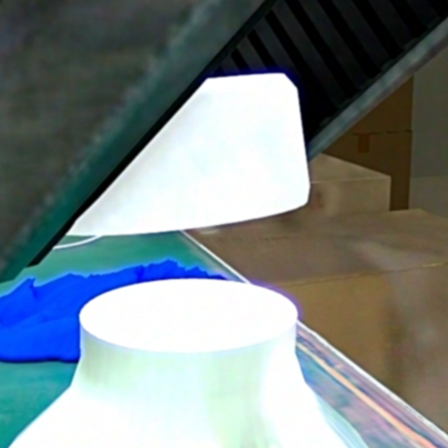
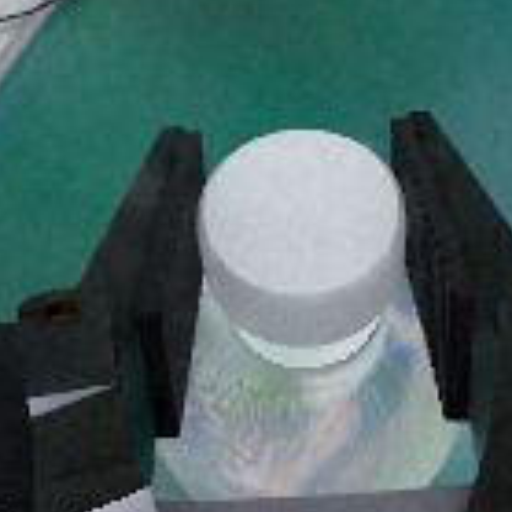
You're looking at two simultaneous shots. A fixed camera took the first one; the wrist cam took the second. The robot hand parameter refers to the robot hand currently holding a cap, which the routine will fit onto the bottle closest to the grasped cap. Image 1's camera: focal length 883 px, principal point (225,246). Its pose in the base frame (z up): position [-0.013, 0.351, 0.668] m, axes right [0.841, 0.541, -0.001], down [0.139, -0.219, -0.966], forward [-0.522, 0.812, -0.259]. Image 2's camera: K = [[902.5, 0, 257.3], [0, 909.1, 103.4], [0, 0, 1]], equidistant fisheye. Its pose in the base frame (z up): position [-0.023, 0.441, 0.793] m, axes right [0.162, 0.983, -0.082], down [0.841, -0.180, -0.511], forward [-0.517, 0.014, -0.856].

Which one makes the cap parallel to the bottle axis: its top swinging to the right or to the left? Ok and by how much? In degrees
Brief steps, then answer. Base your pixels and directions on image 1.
Leading end at (179,213)
10 mm back along its center line: (170,140)
If it were straight, that would be at (178,140)
The difference has a component of 7.4 px to the left
At about 7.45 px/mm, that's 7.4 / 7.45 = 1.0 mm
Its top leans asin(1.0 / 10) = 6° that way, so its leading end points to the right
Answer: 6 degrees right
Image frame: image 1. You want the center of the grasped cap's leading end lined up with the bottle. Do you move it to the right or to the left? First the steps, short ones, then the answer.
Leading end at (179,213), bottle at (188,311)
Gap along the axis ≈ 13.7 mm
Pushed straight on, it lands at (180,308)
Its miss has a component of 8.1 px to the left
Scale that way ≈ 7.15 px/mm
Offset = 8.1 / 7.15 = 1.1 mm
Answer: right
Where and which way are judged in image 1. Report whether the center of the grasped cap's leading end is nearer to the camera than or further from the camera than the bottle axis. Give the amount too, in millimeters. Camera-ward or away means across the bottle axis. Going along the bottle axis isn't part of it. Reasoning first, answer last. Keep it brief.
Image 1: leading end at (179,213), bottle at (188,311)
Image 2: leading end at (303,258), bottle at (305,292)
Let g be the gap along the axis, d the offset away from image 1's camera, and s the offset to the right in image 1
s ≈ -1.1 mm
In image 1 it looks 13.4 mm out along the axis: 0.94 g + 0.33 d = 13.4
In image 2 it looks 0.2 mm across the axis (right is positive): 0.76 d + 0.65 s = 0.2
Solving: g = 13.8 mm, d = 1.2 mm
Answer: 1.2 mm further
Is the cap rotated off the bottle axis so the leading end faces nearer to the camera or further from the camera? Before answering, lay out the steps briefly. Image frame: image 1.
Leading end at (179,213)
10 mm back along its center line: (170,140)
If it were straight, that would be at (178,140)
The difference has a component of 1.2 px further from the camera
At about 1.07 px/mm, that's 1.2 / 1.07 = 1.1 mm
Its top leans asin(1.1 / 10) = 6° that way, so its leading end points nearer to the camera
Answer: nearer
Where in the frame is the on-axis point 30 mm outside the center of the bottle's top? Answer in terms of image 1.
(186,93)
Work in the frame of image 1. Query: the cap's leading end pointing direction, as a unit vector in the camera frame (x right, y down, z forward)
[0.11, 0.98, 0.15]
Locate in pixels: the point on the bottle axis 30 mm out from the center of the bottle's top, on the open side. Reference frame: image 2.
(299,232)
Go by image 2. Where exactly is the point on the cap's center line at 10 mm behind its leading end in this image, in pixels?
(302,229)
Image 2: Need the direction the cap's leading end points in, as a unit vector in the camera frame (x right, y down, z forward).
[0.07, 0.63, 0.77]
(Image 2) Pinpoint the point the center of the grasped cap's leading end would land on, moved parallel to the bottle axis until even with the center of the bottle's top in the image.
(306,284)
